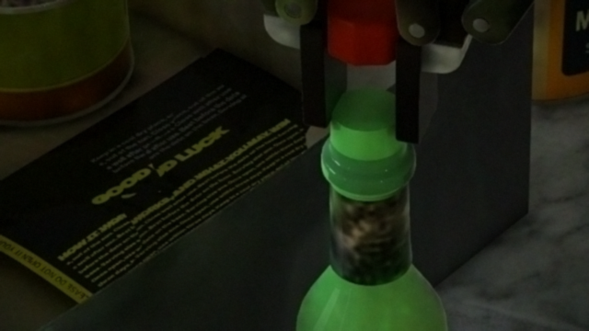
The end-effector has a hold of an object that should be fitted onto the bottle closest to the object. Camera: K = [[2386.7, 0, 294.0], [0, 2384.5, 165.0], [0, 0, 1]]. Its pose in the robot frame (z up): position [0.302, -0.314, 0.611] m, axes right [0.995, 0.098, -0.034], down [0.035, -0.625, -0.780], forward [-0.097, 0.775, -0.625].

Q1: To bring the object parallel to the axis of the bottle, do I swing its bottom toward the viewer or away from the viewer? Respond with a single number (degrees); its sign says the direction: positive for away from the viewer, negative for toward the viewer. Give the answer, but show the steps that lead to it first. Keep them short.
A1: If it were straight, the object would be seen about 54° from end-on
It's seen about 59° from end-on
Its back end leans 59 - 54 = 5° away from the viewer, so its bottom points toward the viewer
Answer: +5

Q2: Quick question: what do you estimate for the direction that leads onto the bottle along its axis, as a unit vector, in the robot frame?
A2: [0.00, 0.00, -1.00]

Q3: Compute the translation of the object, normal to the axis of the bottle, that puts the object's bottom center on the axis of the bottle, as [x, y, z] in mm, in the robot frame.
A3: [-0.5, 2.9, 0.0]

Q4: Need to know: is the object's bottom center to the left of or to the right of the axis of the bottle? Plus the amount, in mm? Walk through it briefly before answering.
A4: Bottom at (366, 45), bottle at (367, 109)
Gap along the axis ≈ 25.5 mm
Pushed straight on, it lands at (368, 114)
Its miss has a component of 0.8 px to the right
Scale that way ≈ 3.37 px/mm
Offset = 0.8 / 3.37 = 0.2 mm
Answer: right, 0.2 mm

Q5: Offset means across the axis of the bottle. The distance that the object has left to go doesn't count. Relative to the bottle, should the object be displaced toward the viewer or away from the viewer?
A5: Away from the viewer

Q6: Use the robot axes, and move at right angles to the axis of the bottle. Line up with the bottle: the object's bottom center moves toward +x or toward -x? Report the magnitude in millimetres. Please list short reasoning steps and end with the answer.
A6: Move to the right ≈ -0.2 mm, along [1.00, 0.08, 0.00]
Move away from the viewer ≈ 2.9 mm, along [-0.08, 1.00, 0.00]
x: -0.2 × 1.0 + 2.9 × -0.08 = -0.4 mm
Answer: -x, 0.4 mm

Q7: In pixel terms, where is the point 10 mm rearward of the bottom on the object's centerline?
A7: (367, 15)

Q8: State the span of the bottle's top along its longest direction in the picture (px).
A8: 73 px

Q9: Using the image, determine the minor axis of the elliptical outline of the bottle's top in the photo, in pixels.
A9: 45 px

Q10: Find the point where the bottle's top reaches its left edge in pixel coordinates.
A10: (330, 109)

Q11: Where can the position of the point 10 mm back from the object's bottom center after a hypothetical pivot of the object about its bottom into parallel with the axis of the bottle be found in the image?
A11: (366, 17)

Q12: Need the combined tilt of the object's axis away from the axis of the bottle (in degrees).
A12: 5 degrees
